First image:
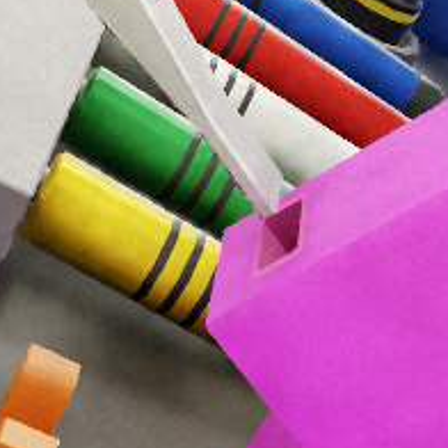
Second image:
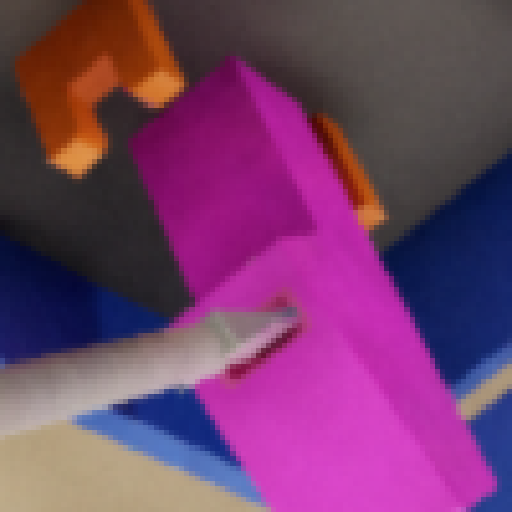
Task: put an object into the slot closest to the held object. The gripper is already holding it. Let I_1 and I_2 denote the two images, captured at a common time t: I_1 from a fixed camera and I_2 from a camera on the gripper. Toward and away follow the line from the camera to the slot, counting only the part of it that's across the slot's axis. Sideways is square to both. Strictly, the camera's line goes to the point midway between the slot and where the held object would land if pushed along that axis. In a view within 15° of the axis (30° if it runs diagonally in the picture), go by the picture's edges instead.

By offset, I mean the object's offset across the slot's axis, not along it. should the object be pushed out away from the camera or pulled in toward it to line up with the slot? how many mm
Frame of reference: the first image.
pulled in toward the camera, 2.4 mm
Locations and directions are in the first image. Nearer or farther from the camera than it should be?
farther
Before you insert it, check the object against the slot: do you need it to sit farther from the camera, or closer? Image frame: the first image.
Closer
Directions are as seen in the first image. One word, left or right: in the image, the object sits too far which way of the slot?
right
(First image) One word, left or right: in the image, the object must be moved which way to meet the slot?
left
